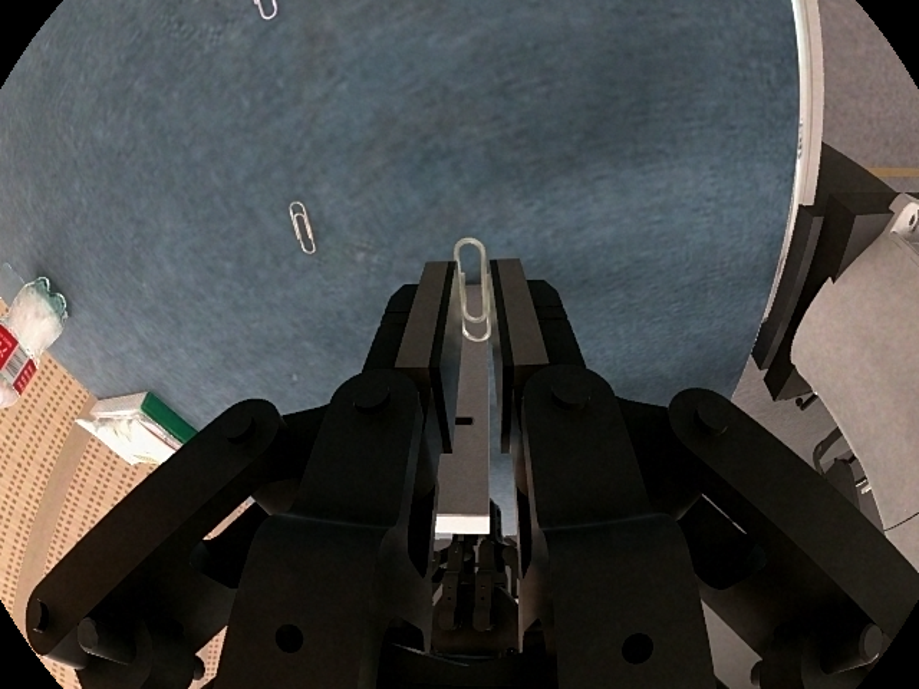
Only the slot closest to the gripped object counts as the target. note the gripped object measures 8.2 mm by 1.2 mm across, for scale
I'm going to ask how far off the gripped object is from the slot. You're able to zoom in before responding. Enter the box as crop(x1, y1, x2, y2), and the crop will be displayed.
crop(320, 200, 610, 490)
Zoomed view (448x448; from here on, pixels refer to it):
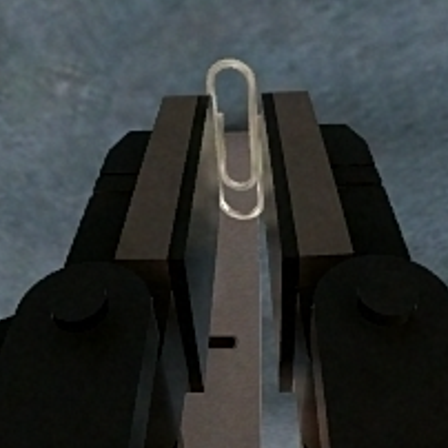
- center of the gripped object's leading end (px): (241, 218)
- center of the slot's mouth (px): (212, 342)
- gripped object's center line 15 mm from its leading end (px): (237, 141)
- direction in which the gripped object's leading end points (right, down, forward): [0.07, 0.78, 0.63]
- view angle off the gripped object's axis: 52°
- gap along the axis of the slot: 39.5 mm
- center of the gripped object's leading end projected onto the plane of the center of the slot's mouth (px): (246, 339)
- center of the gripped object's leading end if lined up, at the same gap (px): (196, 221)

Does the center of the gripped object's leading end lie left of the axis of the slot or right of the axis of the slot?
right

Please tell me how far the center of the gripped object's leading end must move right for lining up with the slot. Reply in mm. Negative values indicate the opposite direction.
-7.7

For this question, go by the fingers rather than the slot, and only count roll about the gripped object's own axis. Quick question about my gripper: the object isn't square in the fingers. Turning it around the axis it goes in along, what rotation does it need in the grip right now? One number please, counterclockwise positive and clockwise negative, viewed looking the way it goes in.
11°

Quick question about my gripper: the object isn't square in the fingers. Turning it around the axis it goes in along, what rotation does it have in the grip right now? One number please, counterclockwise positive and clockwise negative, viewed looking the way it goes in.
-11°

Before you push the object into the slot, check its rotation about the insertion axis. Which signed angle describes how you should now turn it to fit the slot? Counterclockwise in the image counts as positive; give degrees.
+10°

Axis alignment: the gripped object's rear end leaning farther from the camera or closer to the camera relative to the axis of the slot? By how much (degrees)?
8° farther

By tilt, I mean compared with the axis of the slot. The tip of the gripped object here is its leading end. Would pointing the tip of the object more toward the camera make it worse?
Yes
